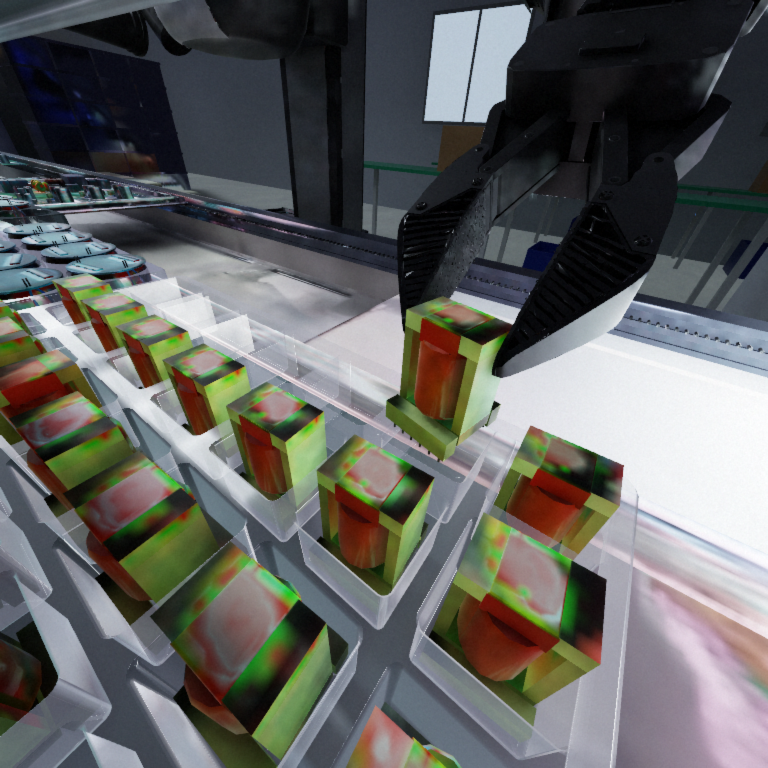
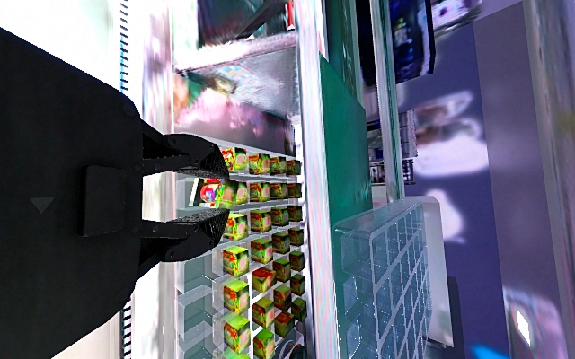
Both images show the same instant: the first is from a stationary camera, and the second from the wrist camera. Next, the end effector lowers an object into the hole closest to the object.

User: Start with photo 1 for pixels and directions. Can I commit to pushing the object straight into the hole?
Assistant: No. Turn the object 12° counterclockwise, as seen from its tail end. Then push it straight in.
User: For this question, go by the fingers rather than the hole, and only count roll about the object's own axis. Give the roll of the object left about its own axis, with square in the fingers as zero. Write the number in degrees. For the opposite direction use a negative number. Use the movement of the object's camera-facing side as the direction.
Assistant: 12
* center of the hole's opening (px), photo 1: [440, 431]
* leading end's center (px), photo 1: [439, 426]
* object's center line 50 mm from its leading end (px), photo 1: [459, 323]
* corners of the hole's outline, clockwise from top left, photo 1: [376, 436], [424, 392], [499, 427], [462, 485]
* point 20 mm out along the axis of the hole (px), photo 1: [448, 396]
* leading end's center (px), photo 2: [204, 194]
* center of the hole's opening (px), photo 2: [202, 193]
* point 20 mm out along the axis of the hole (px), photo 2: [210, 193]
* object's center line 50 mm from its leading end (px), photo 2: [228, 193]
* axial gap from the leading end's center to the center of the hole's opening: 3.5 mm
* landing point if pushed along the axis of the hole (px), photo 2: [202, 194]
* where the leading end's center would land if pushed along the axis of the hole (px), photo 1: [437, 432]
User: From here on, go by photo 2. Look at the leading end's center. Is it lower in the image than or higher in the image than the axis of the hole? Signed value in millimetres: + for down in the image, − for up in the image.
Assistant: 0.6
